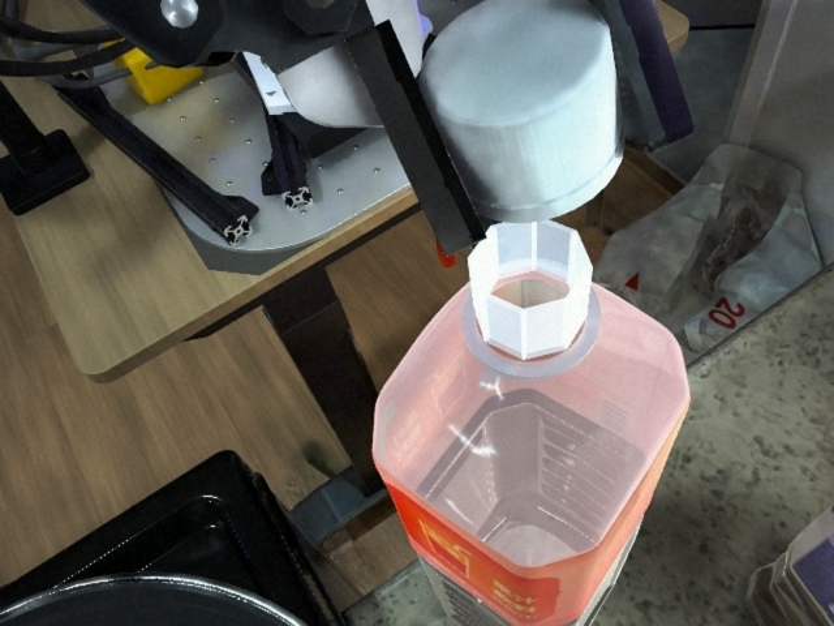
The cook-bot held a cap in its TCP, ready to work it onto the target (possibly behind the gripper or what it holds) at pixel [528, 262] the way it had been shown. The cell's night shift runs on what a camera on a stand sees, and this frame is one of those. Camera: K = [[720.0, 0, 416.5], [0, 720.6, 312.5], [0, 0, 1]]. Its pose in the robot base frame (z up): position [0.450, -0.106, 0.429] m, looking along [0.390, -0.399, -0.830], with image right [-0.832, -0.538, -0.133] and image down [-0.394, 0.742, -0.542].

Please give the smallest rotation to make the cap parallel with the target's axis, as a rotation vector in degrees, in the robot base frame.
[7, -8, 0]
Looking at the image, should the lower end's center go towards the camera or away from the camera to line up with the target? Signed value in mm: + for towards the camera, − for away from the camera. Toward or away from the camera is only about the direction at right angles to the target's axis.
2
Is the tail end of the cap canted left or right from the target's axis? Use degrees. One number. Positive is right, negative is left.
-10.4
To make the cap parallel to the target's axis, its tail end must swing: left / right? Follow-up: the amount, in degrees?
Right, 10.4°
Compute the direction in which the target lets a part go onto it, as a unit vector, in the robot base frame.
[0.00, 0.00, -1.00]
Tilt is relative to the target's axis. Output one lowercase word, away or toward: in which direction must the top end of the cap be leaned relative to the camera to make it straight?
away
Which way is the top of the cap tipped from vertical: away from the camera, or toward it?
toward
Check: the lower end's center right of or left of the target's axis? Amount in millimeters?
Right, 1 mm
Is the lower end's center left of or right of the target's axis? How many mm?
Right, 1 mm
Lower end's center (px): [535, 153]
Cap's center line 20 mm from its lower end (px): [512, 66]
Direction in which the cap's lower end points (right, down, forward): [0.31, 0.50, 0.81]
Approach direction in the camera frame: [0.13, 0.54, 0.83]
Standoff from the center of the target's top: 31 mm
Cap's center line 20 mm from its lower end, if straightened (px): [535, 60]
